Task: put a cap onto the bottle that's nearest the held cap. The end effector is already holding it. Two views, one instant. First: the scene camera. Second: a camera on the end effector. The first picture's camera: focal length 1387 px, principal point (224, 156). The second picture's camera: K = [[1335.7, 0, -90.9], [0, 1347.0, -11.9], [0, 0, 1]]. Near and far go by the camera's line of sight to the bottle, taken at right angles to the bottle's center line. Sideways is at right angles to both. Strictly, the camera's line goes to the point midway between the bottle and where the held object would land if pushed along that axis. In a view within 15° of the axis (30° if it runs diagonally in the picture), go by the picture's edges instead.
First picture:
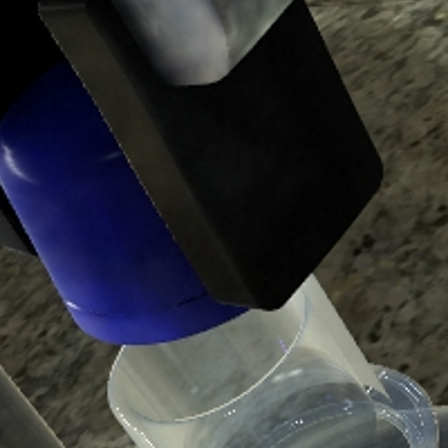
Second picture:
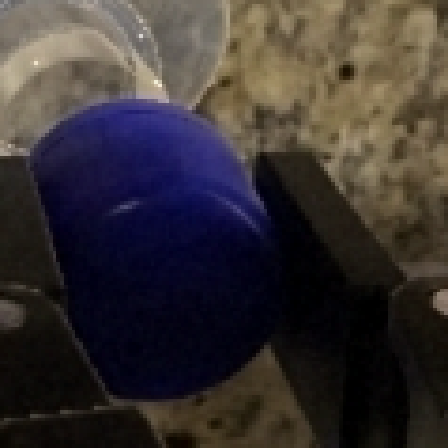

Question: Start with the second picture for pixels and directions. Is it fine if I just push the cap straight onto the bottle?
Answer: No. Tilt the cap's rear end 5° right and 3° towards the camera, pivoting on its leading end. Shift the cap 0.9 mm left and 9.1 mm towards the camera. Then slide it straight on.
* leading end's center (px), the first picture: (199, 251)
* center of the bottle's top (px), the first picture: (212, 340)
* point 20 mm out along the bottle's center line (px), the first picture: (114, 198)
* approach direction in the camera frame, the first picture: [0.47, 0.76, 0.45]
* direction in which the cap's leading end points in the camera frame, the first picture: [0.38, 0.81, 0.45]
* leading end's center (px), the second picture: (127, 206)
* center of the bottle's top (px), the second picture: (80, 138)
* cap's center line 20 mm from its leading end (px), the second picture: (159, 293)
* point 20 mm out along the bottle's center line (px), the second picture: (116, 201)
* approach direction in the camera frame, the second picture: [-0.08, -0.26, 0.96]
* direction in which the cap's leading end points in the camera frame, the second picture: [-0.03, -0.34, 0.94]
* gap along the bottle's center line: 5.1 mm
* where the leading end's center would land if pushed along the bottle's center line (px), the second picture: (118, 190)
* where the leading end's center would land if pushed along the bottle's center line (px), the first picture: (222, 284)
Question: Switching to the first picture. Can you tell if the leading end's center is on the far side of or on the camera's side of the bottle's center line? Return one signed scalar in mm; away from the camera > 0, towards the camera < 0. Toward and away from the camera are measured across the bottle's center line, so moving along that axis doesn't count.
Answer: 8.2
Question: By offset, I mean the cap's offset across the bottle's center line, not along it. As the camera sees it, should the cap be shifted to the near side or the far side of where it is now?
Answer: the near side
